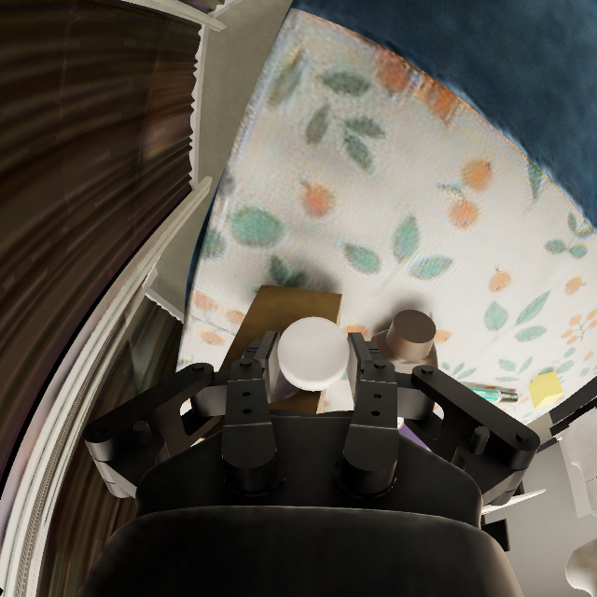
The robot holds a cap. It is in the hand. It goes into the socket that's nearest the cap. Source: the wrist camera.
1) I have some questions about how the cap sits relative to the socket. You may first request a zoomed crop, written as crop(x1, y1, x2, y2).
crop(160, 250, 430, 520)
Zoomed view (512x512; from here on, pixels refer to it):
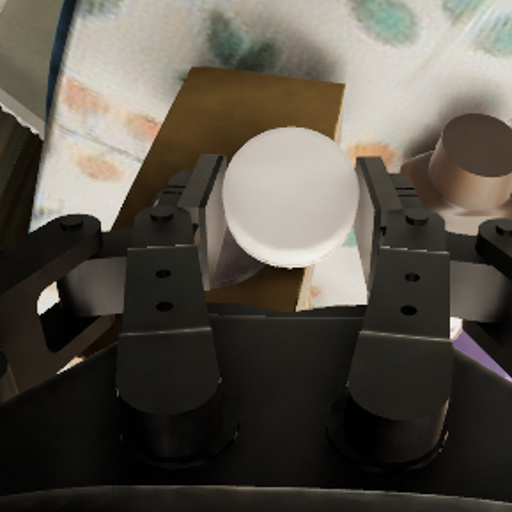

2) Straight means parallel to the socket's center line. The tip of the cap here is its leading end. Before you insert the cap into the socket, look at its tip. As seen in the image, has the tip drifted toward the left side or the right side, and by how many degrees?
The right side, 2 degrees

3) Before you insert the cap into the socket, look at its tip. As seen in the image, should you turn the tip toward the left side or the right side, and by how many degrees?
The left side, 2 degrees

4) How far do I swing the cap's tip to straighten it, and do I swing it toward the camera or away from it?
20°, toward the camera

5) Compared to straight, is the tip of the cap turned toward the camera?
No

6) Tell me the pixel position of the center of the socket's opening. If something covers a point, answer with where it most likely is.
(210, 225)

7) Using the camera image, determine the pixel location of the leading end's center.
(290, 203)

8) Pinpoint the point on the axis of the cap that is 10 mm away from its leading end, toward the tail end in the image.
(290, 193)

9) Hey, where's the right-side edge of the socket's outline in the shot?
(276, 218)

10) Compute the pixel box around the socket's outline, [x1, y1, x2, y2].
[145, 174, 277, 283]

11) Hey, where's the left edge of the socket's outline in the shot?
(145, 230)

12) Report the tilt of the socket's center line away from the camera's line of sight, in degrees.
35°

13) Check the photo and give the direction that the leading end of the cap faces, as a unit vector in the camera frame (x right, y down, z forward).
[0.05, 0.45, 0.89]

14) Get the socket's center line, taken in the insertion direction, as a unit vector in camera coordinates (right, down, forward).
[0.04, 0.74, 0.67]

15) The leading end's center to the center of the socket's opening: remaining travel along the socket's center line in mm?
9.4 mm

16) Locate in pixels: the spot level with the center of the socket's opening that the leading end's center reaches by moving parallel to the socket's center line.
(290, 221)
